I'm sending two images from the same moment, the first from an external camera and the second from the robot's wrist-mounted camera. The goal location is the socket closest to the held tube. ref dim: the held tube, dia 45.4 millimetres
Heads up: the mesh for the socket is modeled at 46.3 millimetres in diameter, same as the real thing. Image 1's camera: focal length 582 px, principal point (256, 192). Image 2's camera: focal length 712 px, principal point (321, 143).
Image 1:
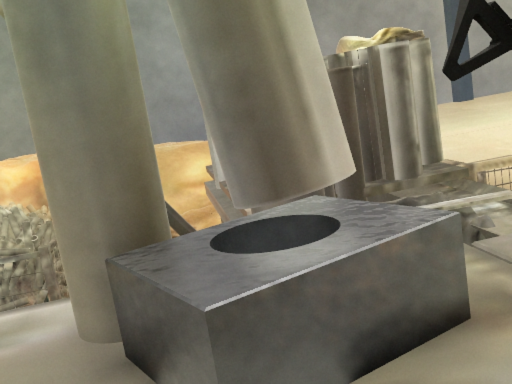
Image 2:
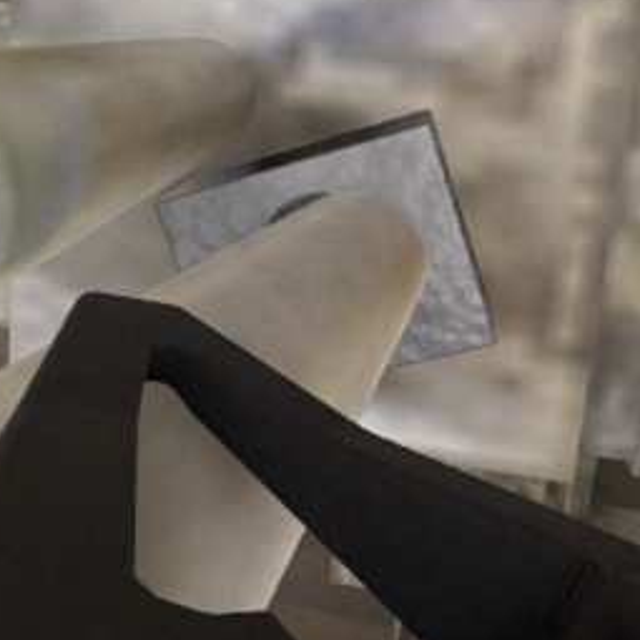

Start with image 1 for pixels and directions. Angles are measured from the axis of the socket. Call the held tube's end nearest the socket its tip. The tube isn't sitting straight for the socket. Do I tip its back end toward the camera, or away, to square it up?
Toward

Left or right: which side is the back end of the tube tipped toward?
Left

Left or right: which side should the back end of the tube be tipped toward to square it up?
Right

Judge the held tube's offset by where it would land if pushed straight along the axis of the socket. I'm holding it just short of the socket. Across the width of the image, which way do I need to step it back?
To the left.

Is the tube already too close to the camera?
No

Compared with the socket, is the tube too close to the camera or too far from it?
Too far

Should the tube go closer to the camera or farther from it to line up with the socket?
Closer
